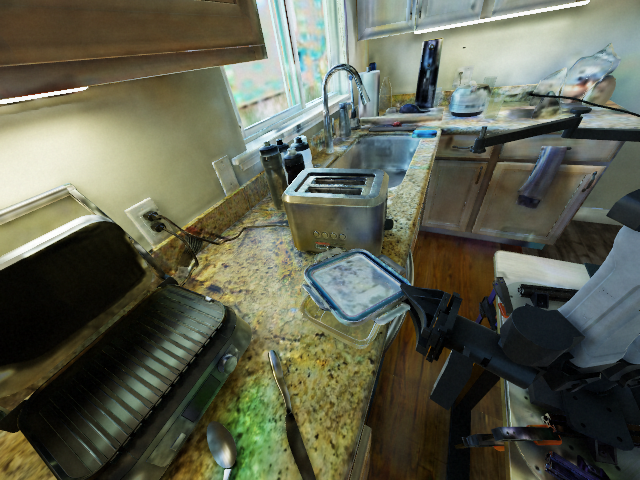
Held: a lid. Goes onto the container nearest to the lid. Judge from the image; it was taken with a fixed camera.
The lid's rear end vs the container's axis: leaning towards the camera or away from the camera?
away
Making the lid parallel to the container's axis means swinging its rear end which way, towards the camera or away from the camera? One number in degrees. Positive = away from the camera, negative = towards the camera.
-8
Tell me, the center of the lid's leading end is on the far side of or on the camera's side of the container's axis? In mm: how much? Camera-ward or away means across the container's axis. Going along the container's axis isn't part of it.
Hard to tell from this view: probably between 16.0 mm to the far side and 27.0 mm to the far side. A closer look or another angle would help.
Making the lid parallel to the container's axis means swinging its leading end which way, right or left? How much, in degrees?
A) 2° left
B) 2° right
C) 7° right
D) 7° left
C
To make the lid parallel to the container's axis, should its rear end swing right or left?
left
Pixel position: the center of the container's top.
[347, 297]
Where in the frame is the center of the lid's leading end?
[355, 282]
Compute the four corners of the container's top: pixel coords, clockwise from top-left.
[332, 261], [399, 283], [370, 350], [294, 312]
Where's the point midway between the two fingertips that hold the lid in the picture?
[400, 287]
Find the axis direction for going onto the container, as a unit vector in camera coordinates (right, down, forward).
[0.13, 0.76, 0.63]
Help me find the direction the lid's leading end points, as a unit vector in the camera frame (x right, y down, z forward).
[0.01, 0.84, 0.54]
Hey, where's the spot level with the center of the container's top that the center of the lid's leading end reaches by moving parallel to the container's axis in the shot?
[355, 289]
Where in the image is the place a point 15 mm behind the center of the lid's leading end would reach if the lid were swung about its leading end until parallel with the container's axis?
[355, 277]
